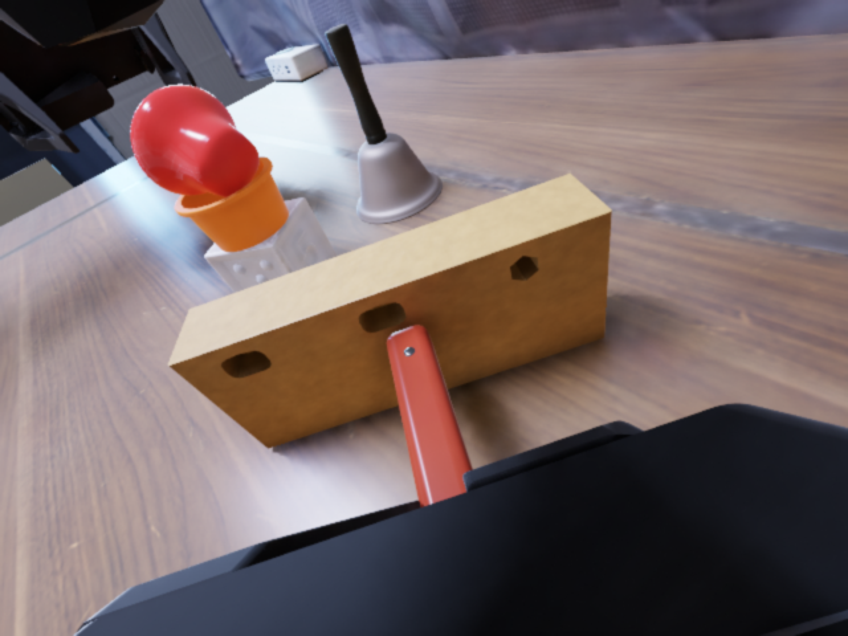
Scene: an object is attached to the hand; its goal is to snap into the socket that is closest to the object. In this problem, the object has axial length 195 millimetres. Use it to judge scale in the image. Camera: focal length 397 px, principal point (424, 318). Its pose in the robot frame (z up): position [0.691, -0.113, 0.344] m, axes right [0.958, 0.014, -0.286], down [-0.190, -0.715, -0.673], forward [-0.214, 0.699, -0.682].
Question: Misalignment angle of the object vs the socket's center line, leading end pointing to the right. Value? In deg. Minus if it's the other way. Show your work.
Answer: Leading end at (406, 333)
50 mm back along its center line: (437, 449)
If it were straight, that would be at (431, 447)
The difference has a component of 5.3 px to the right
At about 3.29 px/mm, that's 5.3 / 3.29 = 1.6 mm
Its rear end leans asin(1.6 / 50) = 2° that way, so its leading end points to the left
Answer: -2
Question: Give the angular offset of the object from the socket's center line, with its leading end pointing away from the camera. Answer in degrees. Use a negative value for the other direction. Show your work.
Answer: Leading end at (406, 333)
50 mm back along its center line: (437, 449)
If it were straight, that would be at (431, 447)
The difference has a component of 3.0 px further from the camera
At about 1.67 px/mm, that's 3.0 / 1.67 = 1.8 mm
Its rear end leans asin(1.8 / 50) = 2° that way, so its leading end points nearer to the camera
Answer: -2
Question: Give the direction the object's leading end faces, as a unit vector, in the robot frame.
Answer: [-0.23, 0.97, 0.04]
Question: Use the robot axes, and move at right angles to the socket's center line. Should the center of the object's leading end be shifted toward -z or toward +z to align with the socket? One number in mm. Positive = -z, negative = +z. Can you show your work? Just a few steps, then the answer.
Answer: Move to the right ≈ -8.2 mm, along [0.96, 0.20, -0.21]
Move further from the camera ≈ -8.4 mm, along [-0.20, -0.04, -0.98]
z: -8.2 × -0.21 + -8.4 × -0.98 = 10.0 mm
Answer: -10.0
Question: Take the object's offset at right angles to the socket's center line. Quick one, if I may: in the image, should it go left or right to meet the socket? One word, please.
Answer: left
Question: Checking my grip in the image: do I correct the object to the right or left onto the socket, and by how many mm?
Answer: Left, 8.2 mm
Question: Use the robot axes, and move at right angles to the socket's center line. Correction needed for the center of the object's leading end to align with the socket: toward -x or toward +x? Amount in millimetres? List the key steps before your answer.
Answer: Move to the right ≈ -8.2 mm, along [0.96, 0.20, -0.21]
Move further from the camera ≈ -8.4 mm, along [-0.20, -0.04, -0.98]
x: -8.2 × 0.96 + -8.4 × -0.2 = -6.2 mm
Answer: 6.2 mm -x
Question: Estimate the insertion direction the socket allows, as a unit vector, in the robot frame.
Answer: [-0.20, 0.98, 0.00]
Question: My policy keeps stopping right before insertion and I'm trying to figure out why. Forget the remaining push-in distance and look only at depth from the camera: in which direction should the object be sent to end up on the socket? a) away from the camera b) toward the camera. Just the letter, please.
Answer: b
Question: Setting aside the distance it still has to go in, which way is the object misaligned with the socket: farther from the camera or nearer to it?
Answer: Farther
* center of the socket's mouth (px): (382, 317)
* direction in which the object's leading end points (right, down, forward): [-0.22, -0.68, 0.70]
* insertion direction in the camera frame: [-0.18, -0.66, 0.73]
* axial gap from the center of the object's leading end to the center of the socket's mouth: 2.6 mm
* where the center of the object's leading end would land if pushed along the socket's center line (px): (405, 329)
